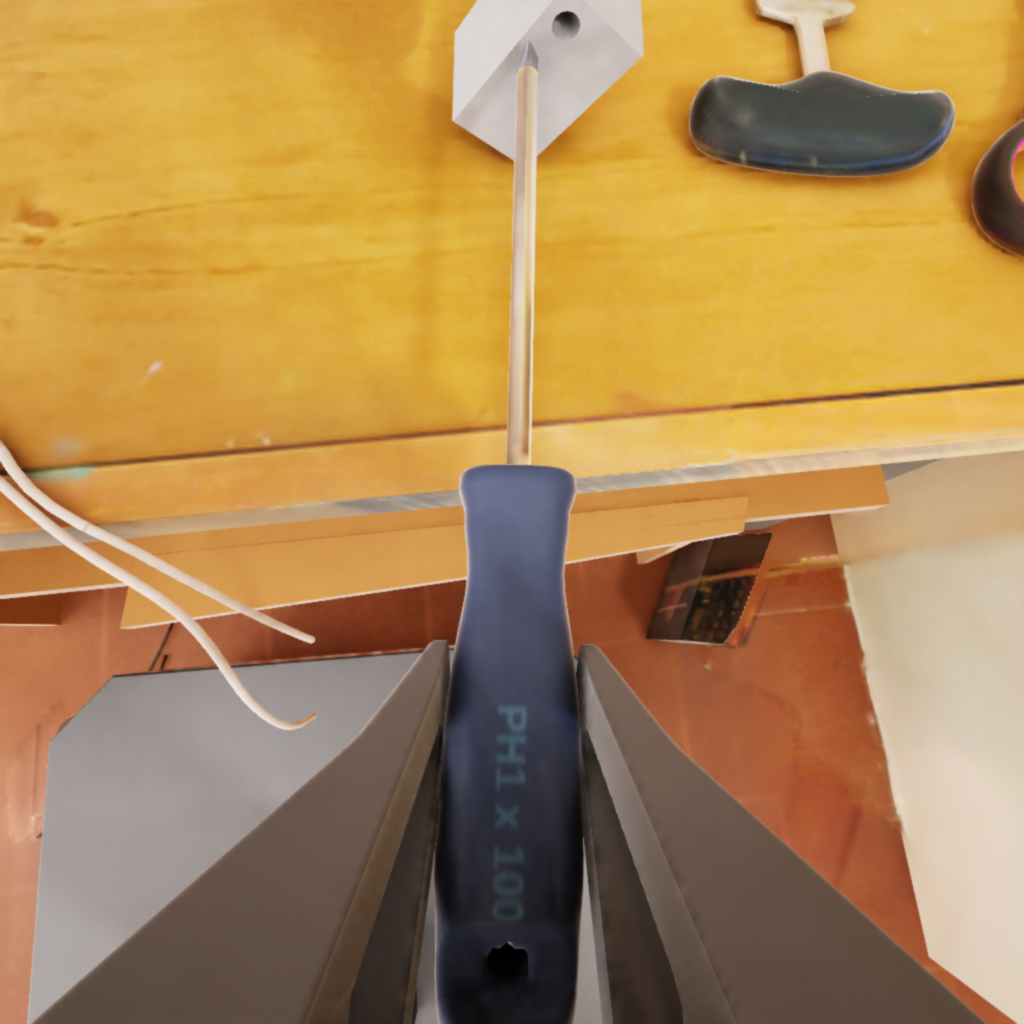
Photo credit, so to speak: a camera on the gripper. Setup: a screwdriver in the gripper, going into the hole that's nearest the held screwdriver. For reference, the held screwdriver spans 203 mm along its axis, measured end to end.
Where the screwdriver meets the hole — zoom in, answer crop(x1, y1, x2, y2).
crop(450, 0, 600, 150)
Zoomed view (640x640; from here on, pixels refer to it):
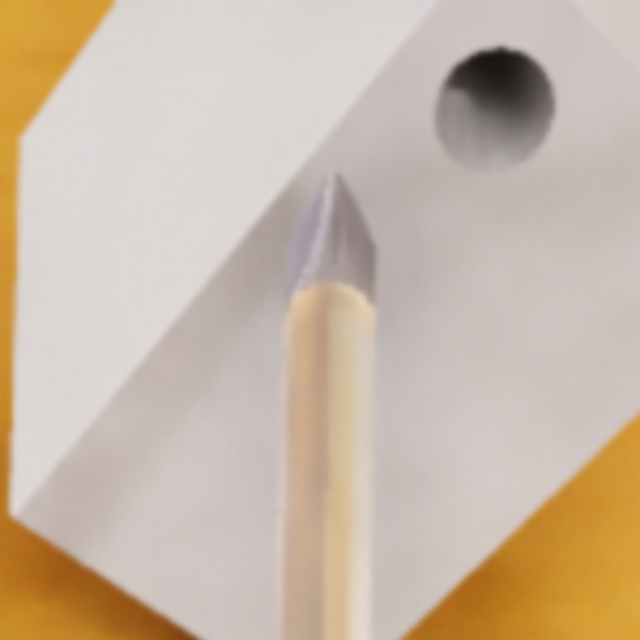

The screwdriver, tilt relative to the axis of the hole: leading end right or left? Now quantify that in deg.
Right, 1 degree

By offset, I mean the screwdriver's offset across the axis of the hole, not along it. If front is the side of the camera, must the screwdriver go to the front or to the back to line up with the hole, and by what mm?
To the front, 1 mm.
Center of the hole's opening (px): (494, 112)
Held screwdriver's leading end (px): (333, 175)
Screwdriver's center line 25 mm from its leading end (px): (324, 560)
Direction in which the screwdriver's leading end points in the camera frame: [0.03, -0.98, 0.20]
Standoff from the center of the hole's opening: 2 mm
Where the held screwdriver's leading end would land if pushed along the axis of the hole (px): (333, 140)
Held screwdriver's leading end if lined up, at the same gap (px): (495, 147)
